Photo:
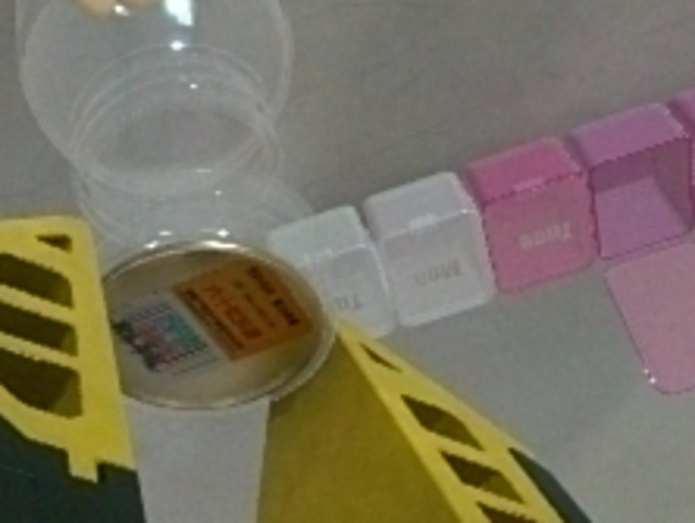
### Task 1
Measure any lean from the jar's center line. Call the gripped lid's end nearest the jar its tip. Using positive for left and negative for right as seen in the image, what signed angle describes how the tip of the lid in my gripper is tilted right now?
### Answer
-6°

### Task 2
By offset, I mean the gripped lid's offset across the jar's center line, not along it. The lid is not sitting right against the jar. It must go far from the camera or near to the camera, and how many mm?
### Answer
Near to the camera, by 1.6 mm.
